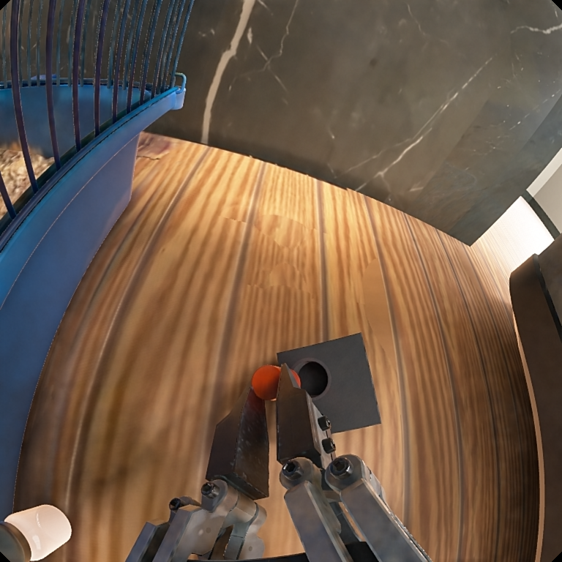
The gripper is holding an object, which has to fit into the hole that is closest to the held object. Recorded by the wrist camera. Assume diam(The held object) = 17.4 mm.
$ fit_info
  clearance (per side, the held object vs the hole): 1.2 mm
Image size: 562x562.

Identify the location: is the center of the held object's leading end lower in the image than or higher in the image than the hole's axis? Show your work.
Leading end at (284, 384), hole at (309, 379)
Gap along the axis ≈ 0.8 mm
Pushed straight in, it lands at (285, 384)
Its miss has a component of 4.8 px toward the bottom of the picture
Scale that way ≈ 1.87 px/mm
Offset = 4.8 / 1.87 = 2.6 mm
So: lower
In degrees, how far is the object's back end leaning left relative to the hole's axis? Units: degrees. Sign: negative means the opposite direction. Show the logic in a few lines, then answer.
Leading end at (284, 384)
20 mm back along its center line: (270, 382)
If it were straight, that would be at (271, 386)
The difference has a component of 1.1 px left
At about 2.06 px/mm, that's 1.1 / 2.06 = 0.5 mm
Its back end leans asin(0.5 / 20) = 1° that way, so its leading end points right
So: 1
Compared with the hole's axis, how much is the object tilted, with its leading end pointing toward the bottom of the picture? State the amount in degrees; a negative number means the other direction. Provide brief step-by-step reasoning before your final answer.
Leading end at (284, 384)
20 mm back along its center line: (270, 382)
If it were straight, that would be at (271, 386)
The difference has a component of 3.7 px toward the top of the picture
At about 2.13 px/mm, that's 3.7 / 2.13 = 1.7 mm
Its back end leans asin(1.7 / 20) = 5° that way, so its leading end points toward the bottom of the picture
So: 5
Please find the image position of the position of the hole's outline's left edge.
(290, 379)
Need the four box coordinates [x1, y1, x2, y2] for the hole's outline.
[290, 360, 328, 398]
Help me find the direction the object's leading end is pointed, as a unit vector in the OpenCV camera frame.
[0.33, 0.38, 0.86]
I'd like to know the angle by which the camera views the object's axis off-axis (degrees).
19
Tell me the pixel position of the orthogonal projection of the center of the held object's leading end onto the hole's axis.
(308, 379)
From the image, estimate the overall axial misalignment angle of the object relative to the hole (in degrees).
5
